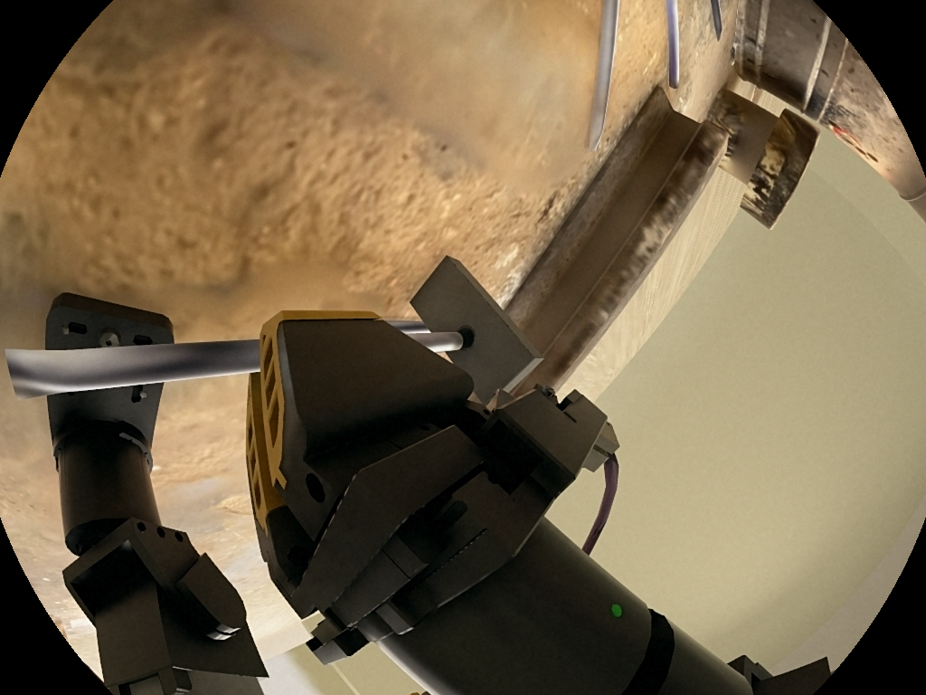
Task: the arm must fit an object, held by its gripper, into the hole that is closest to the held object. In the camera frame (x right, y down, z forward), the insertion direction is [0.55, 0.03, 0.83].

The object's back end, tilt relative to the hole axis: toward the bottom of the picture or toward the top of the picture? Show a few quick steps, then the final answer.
Leading end at (455, 340)
50 mm back along its center line: (402, 344)
If it were straight, that would be at (399, 336)
The difference has a component of 8.2 px toward the bottom of the picture
At about 1.98 px/mm, that's 8.2 / 1.98 = 4.1 mm
Its back end leans asin(4.1 / 50) = 5° that way, so its leading end points toward the top of the picture
Answer: Down

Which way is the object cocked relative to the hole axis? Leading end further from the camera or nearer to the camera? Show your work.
If it were straight, the object would be seen about 35° from end-on
It's seen about 33° from end-on
Its back end leans 35 - 33 = 2° nearer to the camera, so its leading end points further from the camera
Answer: Further
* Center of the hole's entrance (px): (465, 338)
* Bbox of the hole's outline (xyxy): [456, 327, 474, 348]
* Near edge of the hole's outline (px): (474, 338)
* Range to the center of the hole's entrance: 22.1 cm
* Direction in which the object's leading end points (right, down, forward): [0.52, -0.05, 0.85]
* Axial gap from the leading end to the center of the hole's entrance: 10.4 mm
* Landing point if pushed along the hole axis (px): (464, 341)
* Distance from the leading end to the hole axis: 2.5 mm
